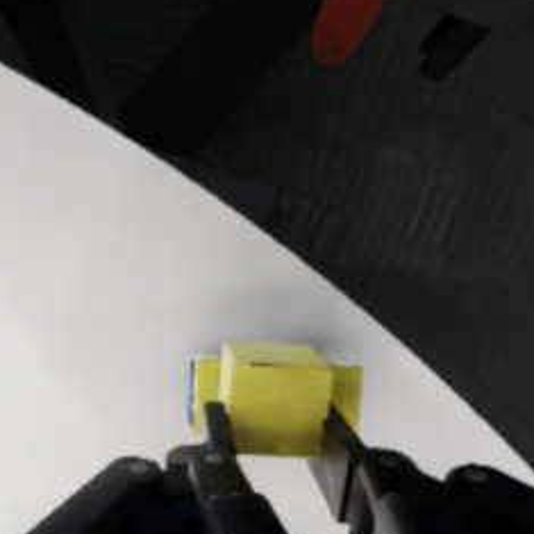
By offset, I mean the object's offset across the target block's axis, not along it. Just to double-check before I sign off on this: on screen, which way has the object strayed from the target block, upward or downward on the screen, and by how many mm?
Upward, 6.7 mm
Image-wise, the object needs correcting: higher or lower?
Lower
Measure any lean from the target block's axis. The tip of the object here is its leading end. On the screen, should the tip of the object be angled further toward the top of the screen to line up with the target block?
No
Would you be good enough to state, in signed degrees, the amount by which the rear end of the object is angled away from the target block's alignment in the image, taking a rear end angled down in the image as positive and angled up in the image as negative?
+13°
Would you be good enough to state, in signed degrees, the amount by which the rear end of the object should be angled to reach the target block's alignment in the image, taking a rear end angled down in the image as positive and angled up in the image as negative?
-13°
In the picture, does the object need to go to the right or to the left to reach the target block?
It needs to go to the right.
